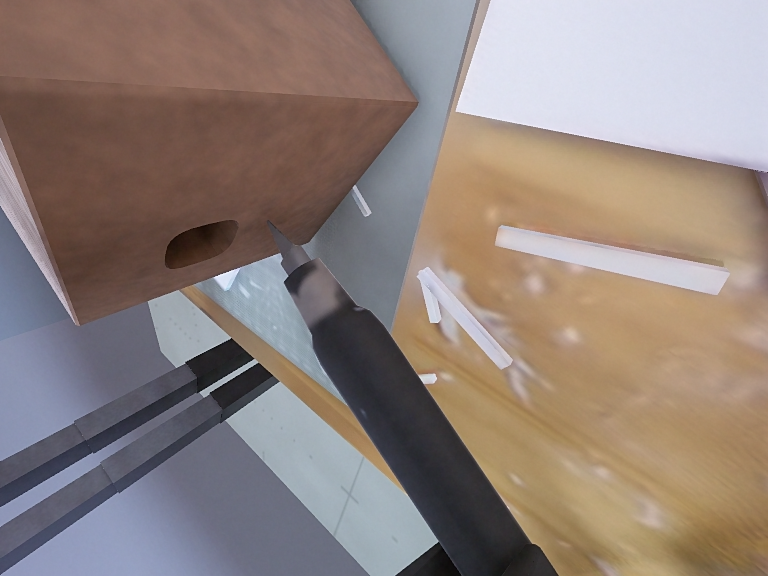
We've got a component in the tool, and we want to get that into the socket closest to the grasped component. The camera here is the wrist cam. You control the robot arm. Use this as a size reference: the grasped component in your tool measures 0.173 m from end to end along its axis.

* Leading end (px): (267, 220)
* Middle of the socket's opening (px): (202, 245)
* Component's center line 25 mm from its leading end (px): (319, 298)
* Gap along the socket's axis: 1.1 mm
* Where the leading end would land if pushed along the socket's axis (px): (265, 217)
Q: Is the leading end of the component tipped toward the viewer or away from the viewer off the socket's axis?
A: Toward
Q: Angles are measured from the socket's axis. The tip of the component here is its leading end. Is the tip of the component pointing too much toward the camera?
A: Yes
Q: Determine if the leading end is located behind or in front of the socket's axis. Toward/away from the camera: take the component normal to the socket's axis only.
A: Behind
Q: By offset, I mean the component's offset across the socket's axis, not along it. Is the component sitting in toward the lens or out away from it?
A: out
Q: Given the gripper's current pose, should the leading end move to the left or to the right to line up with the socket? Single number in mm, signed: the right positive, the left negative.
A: -16.6
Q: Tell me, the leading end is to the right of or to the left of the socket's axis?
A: Right
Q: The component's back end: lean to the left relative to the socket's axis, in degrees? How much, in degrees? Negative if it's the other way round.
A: -1
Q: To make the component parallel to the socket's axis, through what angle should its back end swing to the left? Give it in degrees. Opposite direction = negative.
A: 1
